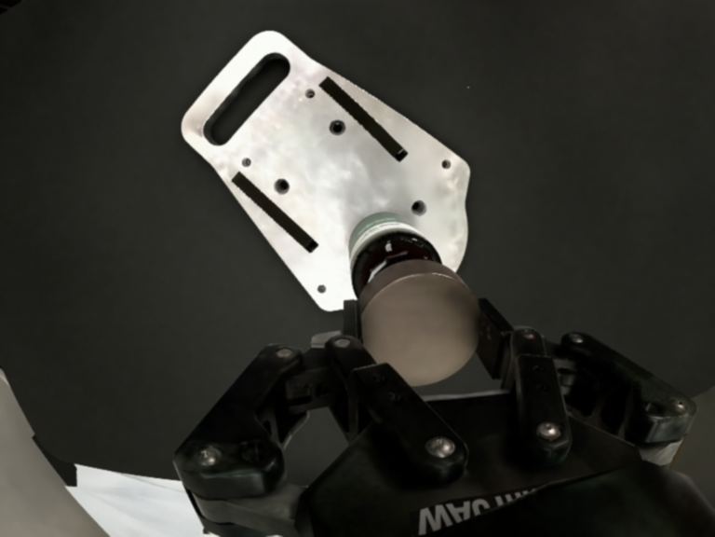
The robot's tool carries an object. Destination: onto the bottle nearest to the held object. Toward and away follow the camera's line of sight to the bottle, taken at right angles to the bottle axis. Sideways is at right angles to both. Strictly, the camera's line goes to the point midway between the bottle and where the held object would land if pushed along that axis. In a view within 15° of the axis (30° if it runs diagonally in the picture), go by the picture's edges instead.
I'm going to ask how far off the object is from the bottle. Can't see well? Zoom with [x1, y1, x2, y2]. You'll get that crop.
[250, 190, 500, 440]
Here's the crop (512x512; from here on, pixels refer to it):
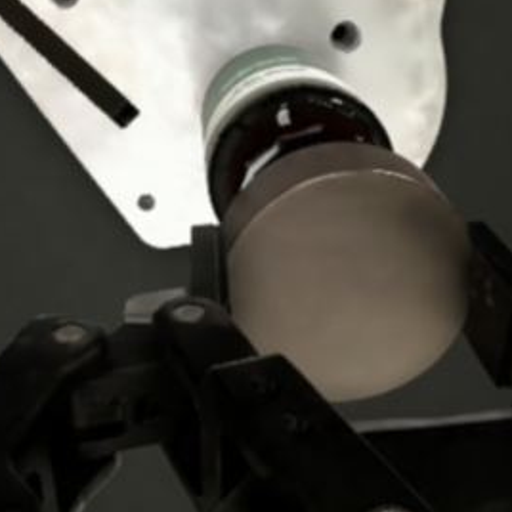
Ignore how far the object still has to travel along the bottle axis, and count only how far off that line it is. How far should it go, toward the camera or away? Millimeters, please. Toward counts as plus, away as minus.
-11.4 mm
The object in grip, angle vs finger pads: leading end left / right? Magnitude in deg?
Right, 1°
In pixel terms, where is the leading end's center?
[336, 257]
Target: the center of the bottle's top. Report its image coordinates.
[317, 209]
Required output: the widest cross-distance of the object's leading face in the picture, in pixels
241 px
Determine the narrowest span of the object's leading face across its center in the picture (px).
212 px
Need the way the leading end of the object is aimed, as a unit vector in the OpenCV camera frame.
[-0.02, -0.33, 0.94]
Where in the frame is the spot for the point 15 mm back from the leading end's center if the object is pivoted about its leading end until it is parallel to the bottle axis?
[350, 287]
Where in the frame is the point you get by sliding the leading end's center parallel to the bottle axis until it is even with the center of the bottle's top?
[300, 177]
